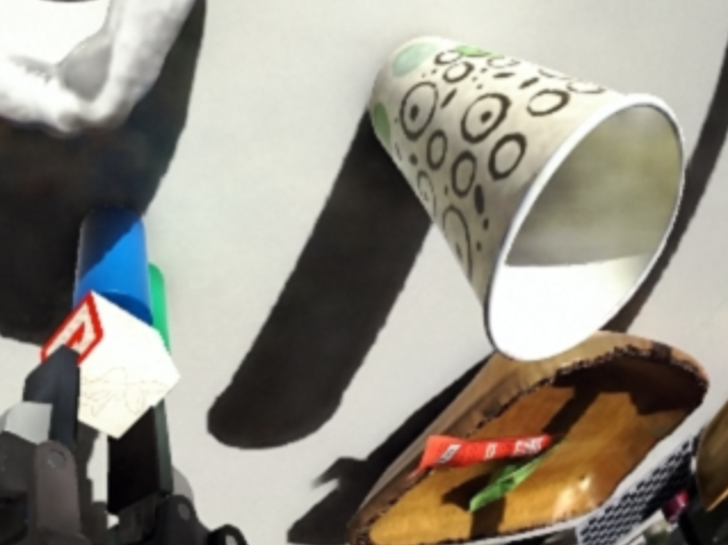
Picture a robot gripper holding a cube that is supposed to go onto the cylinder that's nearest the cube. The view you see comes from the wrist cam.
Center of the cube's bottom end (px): (99, 341)
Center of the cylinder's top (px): (112, 322)
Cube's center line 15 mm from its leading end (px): (105, 365)
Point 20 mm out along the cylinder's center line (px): (110, 363)
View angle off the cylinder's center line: 43 degrees
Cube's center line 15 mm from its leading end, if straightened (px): (97, 373)
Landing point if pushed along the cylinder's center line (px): (100, 327)
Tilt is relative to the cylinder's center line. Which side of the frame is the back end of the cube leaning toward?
Right
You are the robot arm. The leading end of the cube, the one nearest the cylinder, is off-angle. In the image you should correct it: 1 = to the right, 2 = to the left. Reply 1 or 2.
1
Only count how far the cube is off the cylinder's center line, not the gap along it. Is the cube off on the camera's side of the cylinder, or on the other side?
the other side
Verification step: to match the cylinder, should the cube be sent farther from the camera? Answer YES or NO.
NO
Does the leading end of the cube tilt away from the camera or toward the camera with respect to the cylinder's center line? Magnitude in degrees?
13 degrees away
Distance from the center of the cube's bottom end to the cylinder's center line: 4.9 mm
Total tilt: 17 degrees
